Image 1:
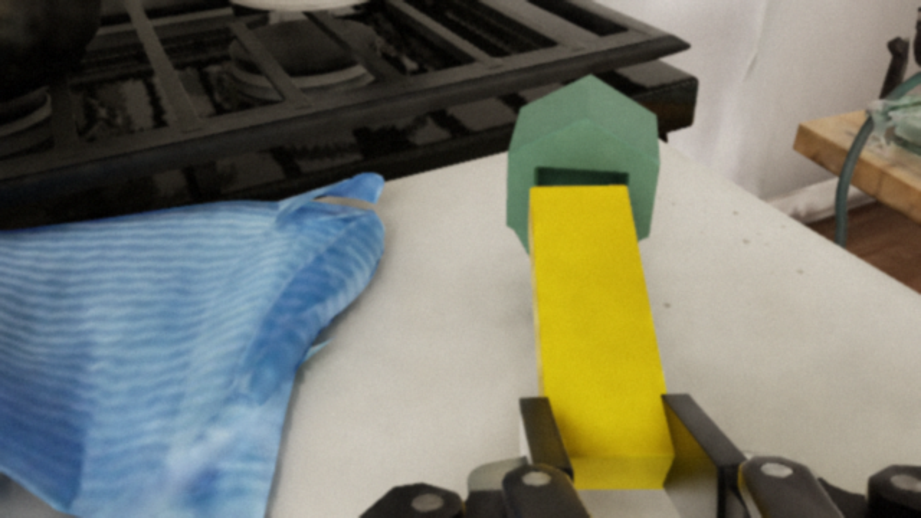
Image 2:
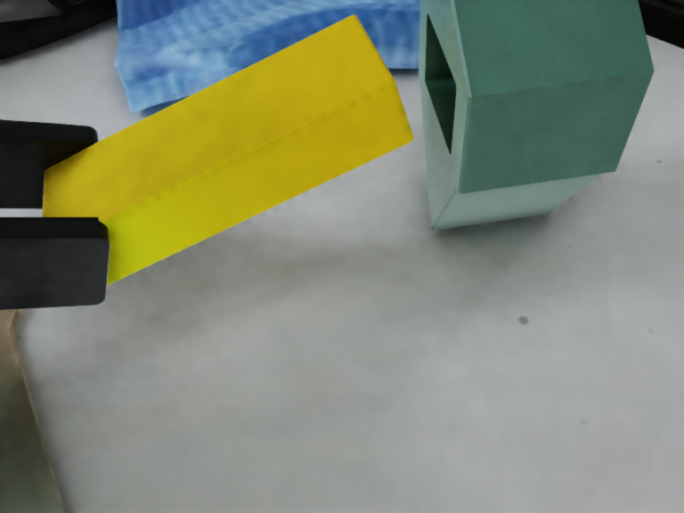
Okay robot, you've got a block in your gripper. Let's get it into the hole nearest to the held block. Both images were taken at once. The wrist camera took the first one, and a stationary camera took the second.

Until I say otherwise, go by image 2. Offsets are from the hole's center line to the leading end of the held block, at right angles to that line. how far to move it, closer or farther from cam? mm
farther, 1.6 mm
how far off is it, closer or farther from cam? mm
closer, 1.6 mm
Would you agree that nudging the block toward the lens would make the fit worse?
Yes
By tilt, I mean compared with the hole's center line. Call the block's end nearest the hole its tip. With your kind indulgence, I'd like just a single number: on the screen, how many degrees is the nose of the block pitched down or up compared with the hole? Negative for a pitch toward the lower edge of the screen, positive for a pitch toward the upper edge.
+17°
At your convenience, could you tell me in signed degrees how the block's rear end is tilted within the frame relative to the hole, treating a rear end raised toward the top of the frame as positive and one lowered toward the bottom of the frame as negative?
-17°
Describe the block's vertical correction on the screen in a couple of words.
Move it down
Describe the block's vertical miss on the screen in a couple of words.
Too far up
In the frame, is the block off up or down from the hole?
up
